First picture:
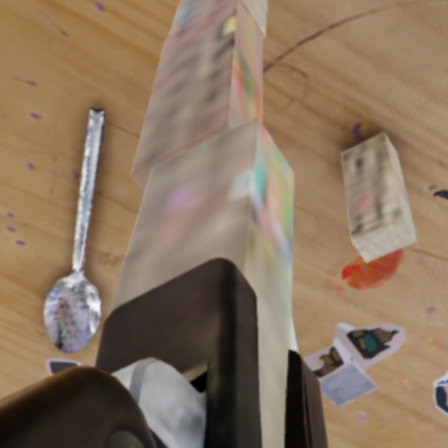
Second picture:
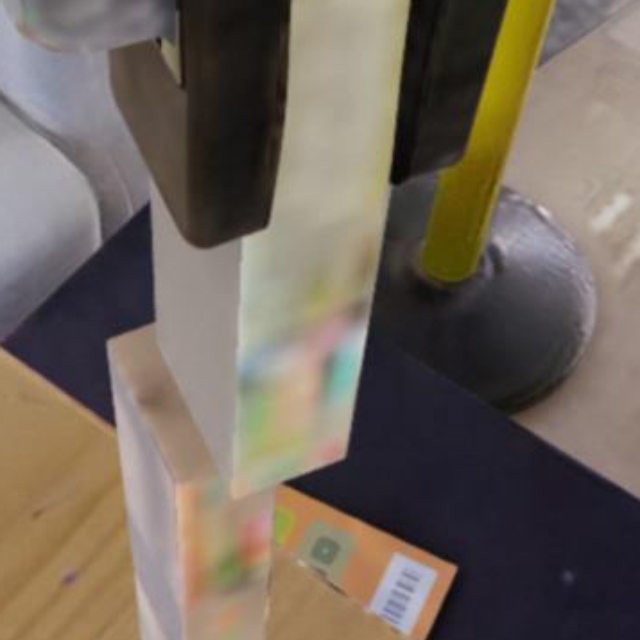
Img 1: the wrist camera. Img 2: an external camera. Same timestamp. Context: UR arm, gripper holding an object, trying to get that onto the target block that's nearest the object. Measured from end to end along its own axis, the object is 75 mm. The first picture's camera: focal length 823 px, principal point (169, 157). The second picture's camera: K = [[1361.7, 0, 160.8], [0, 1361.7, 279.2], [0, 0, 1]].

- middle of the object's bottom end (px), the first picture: (222, 170)
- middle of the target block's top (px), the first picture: (195, 176)
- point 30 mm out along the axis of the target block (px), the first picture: (182, 263)
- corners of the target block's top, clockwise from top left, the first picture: (128, 175), (226, 124), (263, 177), (167, 224)
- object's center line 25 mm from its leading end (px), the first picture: (211, 245)
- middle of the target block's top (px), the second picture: (191, 390)
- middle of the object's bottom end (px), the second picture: (248, 398)
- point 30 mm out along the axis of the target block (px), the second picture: (188, 254)
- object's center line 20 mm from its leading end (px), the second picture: (253, 303)
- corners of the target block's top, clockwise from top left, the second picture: (103, 338), (205, 300), (284, 445), (176, 488)
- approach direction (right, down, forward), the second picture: [0.03, 0.59, 0.81]
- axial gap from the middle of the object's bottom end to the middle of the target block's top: 10.0 mm
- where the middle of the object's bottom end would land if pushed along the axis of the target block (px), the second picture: (246, 438)
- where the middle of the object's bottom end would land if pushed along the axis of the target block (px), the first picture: (224, 144)
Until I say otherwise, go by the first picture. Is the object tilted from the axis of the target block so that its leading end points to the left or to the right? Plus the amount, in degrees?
1° right
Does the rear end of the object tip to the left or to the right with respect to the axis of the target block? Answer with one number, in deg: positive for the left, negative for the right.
1
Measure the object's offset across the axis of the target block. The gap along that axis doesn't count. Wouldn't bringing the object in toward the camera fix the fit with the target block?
No
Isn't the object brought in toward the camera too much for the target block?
Yes
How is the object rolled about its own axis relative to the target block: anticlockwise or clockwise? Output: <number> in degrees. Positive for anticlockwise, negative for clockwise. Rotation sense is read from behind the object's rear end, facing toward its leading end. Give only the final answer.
-1
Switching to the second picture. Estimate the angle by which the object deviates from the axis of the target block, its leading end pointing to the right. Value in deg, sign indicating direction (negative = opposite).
0
